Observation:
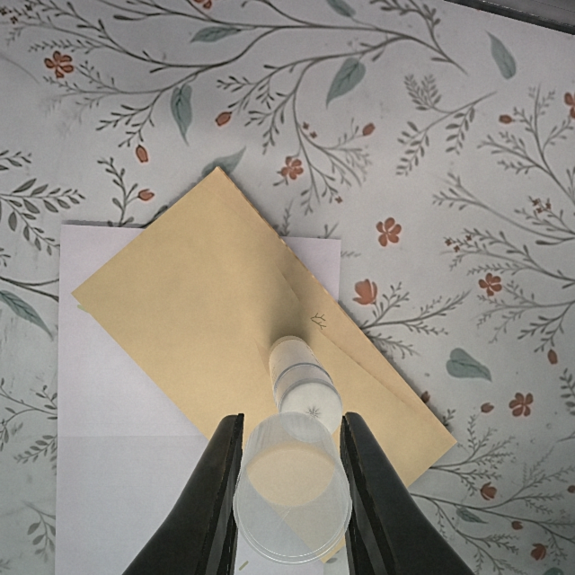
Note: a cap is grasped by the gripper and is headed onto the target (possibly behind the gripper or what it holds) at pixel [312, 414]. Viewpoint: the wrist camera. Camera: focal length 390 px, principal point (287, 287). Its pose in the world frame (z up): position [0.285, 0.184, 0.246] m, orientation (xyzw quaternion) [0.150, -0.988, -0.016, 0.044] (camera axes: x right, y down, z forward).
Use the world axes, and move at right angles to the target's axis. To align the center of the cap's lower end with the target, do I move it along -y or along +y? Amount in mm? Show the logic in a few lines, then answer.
Move right ≈ 10.4 mm, along [-0.84, -0.55, 0.00]
Move farther from the camera ≈ 1.8 mm, along [-0.55, 0.84, 0.00]
y: 10.4 × -0.55 + 1.8 × 0.84 = -4.2 mm
Answer: 4.2 mm -y
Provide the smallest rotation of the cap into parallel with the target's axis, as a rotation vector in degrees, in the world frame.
[-4, -6, 0]
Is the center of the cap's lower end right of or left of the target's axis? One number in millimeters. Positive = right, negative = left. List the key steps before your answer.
Leading end at (290, 459), target at (312, 414)
Gap along the axis ≈ 29.8 mm
Pushed straight on, it lands at (282, 418)
Its miss has a component of 29.7 px left
Scale that way ≈ 2.86 px/mm
Offset = 29.7 / 2.86 = 10.4 mm
Answer: -10.4
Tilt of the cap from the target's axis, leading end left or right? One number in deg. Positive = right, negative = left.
2
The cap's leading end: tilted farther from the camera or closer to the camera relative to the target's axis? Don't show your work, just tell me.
Farther
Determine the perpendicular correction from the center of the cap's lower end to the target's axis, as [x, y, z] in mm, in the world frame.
[-9.7, -4.2, 0.0]
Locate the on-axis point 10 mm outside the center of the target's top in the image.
(317, 425)
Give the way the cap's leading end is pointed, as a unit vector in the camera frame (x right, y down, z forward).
[-0.01, 0.06, 1.00]
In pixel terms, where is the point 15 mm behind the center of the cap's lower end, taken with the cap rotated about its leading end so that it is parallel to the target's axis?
(296, 490)
